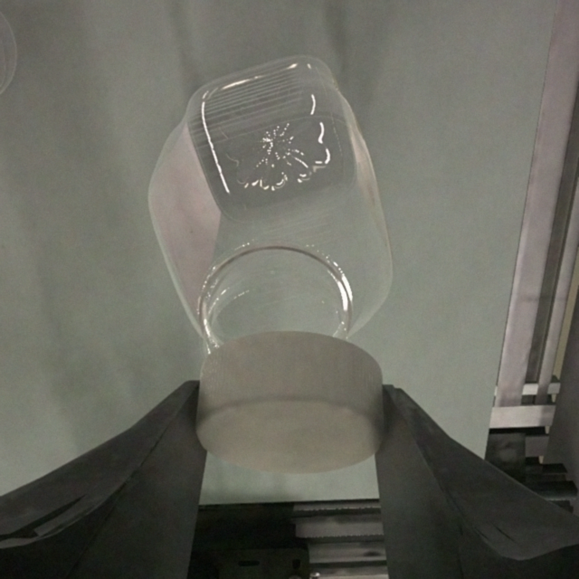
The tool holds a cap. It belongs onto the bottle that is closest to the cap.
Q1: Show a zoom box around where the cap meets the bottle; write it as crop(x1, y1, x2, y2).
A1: crop(100, 210, 430, 540)
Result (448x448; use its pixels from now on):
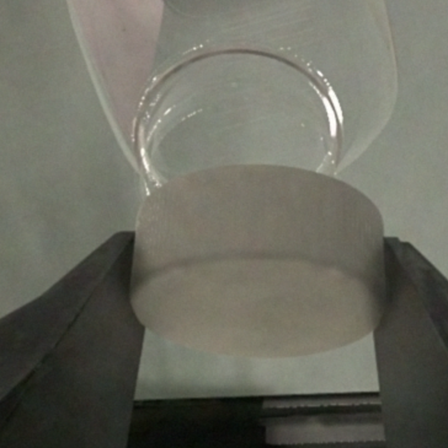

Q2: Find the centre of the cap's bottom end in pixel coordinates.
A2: (260, 229)

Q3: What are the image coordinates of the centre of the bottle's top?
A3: (238, 185)

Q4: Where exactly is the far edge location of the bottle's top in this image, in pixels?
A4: (241, 264)

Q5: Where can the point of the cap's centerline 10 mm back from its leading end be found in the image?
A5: (258, 282)

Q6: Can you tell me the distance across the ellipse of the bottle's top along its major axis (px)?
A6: 198

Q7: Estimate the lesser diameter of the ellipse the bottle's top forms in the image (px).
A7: 164

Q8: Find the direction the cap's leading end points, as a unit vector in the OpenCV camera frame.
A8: [0.03, -0.81, 0.59]

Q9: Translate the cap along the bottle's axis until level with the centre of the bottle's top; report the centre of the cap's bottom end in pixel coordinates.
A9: (258, 186)

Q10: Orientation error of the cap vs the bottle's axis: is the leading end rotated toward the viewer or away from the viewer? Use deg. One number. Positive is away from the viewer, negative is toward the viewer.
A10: -26

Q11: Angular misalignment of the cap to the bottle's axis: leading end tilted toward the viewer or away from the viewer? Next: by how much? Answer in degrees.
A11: 26° toward

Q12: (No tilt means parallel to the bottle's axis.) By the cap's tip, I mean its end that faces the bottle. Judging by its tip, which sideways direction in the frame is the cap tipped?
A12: Right

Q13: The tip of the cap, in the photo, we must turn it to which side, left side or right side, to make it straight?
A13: left
